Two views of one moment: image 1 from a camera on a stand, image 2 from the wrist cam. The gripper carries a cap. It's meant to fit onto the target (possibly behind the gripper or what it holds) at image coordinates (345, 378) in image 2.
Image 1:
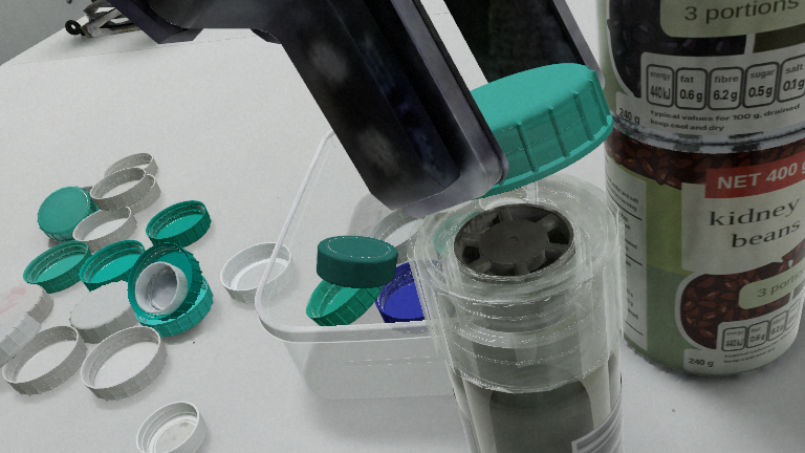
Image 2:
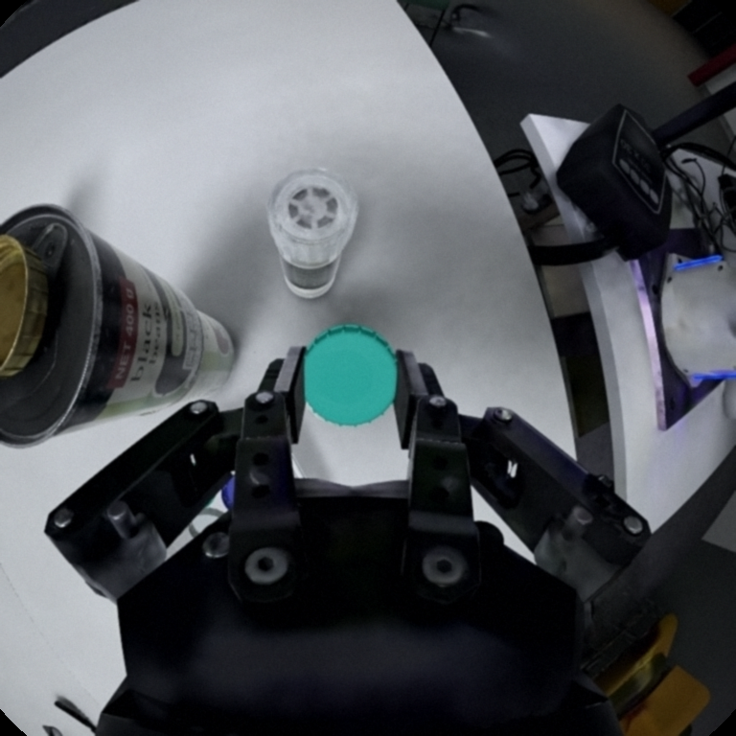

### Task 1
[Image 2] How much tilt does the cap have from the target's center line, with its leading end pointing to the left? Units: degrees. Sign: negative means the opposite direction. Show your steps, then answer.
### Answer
Leading end at [349, 373]
10 mm back along its center line: [349, 380]
If it were straight, that would be at [352, 373]
The difference has a component of 2.8 px to the left
At about 2.58 px/mm, that's 2.8 / 2.58 = 1.1 mm
Its rear end leans asin(1.1 / 10) = 6° that way, so its leading end points to the right
Final answer: -6

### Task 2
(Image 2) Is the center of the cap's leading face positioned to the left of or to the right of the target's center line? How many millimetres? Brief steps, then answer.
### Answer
Leading end at [349, 373], target at [345, 378]
Gap along the axis ≈ 19.0 mm
Pushed straight on, it lands at [344, 372]
Its miss has a component of 0.8 px to the left
Scale that way ≈ 2.12 px/mm
Offset = 0.8 / 2.12 = 0.4 mm
Final answer: 0.4 mm left

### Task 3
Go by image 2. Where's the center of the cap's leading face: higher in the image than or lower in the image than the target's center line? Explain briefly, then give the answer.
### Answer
Leading end at [349, 373], target at [345, 378]
Gap along the axis ≈ 19.0 mm
Pushed straight on, it lands at [344, 372]
Its miss has a component of 5.2 px toward the top of the picture
Scale that way ≈ 2.14 px/mm
Offset = 5.2 / 2.14 = 2.4 mm
Final answer: Higher

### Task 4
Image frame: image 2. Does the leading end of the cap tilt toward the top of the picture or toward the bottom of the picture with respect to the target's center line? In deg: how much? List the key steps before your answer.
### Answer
Leading end at [349, 373]
10 mm back along its center line: [349, 380]
If it were straight, that would be at [352, 373]
The difference has a component of 7.4 px toward the bottom of the picture
At about 2.59 px/mm, that's 7.4 / 2.59 = 2.9 mm
Its rear end leans asin(2.9 / 10) = 17° that way, so its leading end points toward the top of the picture
Final answer: 17° up
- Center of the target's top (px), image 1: [510, 227]
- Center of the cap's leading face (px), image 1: [510, 154]
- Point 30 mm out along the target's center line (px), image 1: [491, 105]
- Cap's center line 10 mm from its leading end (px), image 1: [494, 108]
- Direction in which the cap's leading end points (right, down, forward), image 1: [0.38, 0.86, 0.33]
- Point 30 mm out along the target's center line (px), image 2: [353, 379]
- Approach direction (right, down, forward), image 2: [-0.17, 0.01, 0.99]
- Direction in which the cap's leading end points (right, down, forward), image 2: [-0.05, -0.27, 0.96]
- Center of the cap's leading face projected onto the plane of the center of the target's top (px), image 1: [521, 228]

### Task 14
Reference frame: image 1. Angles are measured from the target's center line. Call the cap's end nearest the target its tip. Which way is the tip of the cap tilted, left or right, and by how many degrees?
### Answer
Right, 11 degrees
